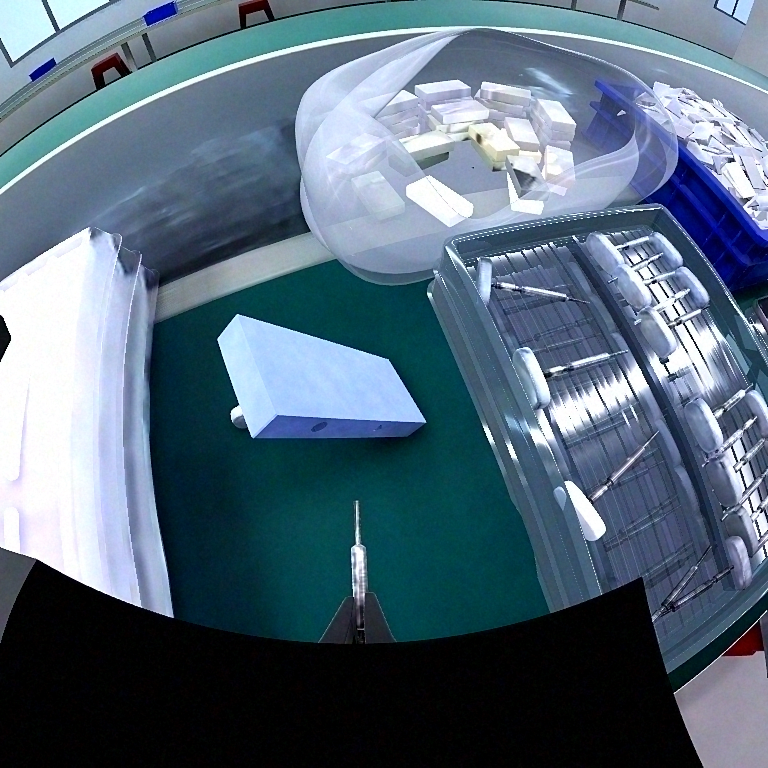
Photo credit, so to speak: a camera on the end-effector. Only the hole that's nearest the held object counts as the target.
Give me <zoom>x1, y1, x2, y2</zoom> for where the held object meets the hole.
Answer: <zoom>200, 360, 450, 610</zoom>
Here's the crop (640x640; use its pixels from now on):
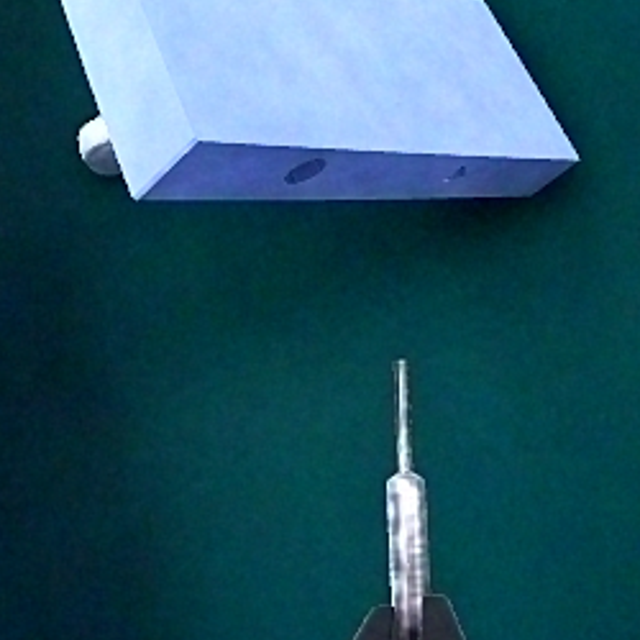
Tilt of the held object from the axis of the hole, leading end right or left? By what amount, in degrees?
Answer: right, 25°
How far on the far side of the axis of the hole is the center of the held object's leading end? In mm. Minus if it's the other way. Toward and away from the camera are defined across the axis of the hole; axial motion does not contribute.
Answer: 0.2
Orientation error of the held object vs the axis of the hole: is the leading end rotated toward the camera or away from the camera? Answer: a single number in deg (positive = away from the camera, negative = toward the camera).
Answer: 2
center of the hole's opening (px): x=305, y=171
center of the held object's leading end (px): x=400, y=358
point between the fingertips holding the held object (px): x=412, y=628
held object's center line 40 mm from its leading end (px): x=412, y=616
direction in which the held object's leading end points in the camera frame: [-0.06, -0.89, 0.46]
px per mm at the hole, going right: 6.0
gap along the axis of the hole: 34.8 mm
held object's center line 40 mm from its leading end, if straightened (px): x=523, y=586
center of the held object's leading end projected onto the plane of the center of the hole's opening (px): x=306, y=171
